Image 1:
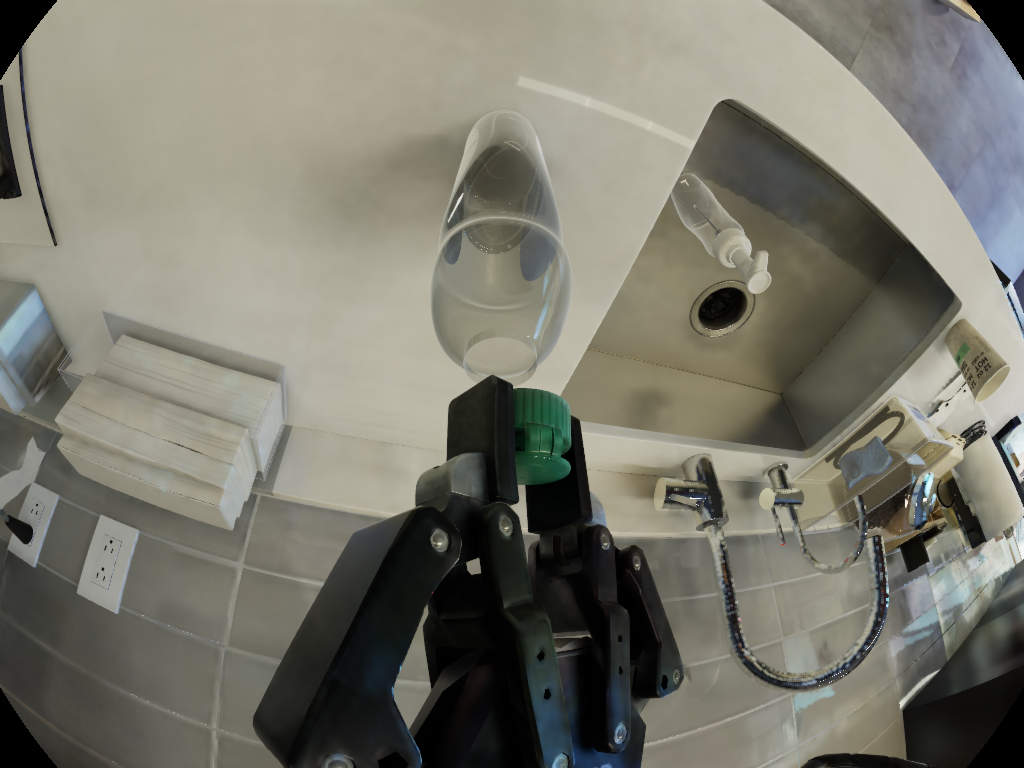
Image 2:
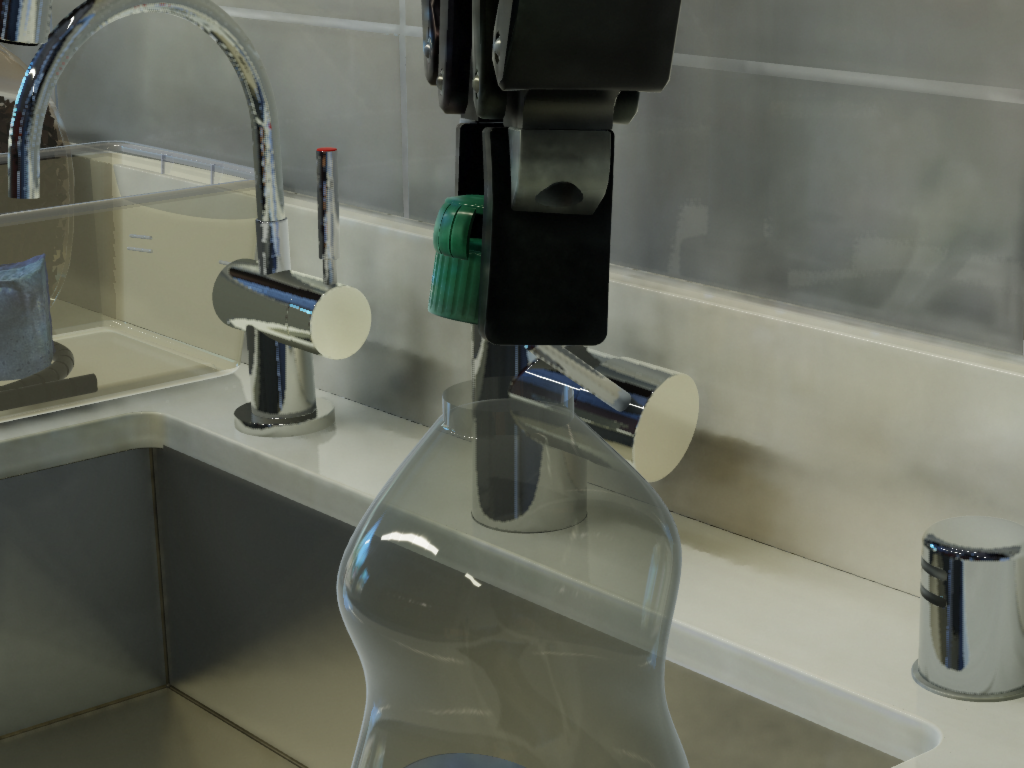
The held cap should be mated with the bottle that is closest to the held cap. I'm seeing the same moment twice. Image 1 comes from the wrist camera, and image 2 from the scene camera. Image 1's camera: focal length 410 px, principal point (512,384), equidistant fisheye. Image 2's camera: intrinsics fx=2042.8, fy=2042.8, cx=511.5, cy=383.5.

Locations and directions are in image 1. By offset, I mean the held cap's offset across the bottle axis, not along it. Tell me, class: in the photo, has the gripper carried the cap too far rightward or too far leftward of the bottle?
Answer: It has carried it too far rightward.
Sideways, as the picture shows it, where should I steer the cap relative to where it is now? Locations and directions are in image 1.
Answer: Further left
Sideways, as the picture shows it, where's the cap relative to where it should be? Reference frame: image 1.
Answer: Too far right
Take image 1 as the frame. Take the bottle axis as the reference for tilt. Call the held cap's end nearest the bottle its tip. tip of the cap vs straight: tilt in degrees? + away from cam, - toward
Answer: -11°
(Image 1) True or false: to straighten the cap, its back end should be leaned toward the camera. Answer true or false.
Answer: true
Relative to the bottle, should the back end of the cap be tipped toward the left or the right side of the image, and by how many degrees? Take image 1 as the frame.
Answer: Toward the right side, 3 degrees
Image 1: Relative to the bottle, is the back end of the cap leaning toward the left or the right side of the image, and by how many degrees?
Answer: Toward the left side, 3 degrees
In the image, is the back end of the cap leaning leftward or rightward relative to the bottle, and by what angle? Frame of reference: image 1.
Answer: Leftward, 3°
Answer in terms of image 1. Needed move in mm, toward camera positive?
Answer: 11 mm
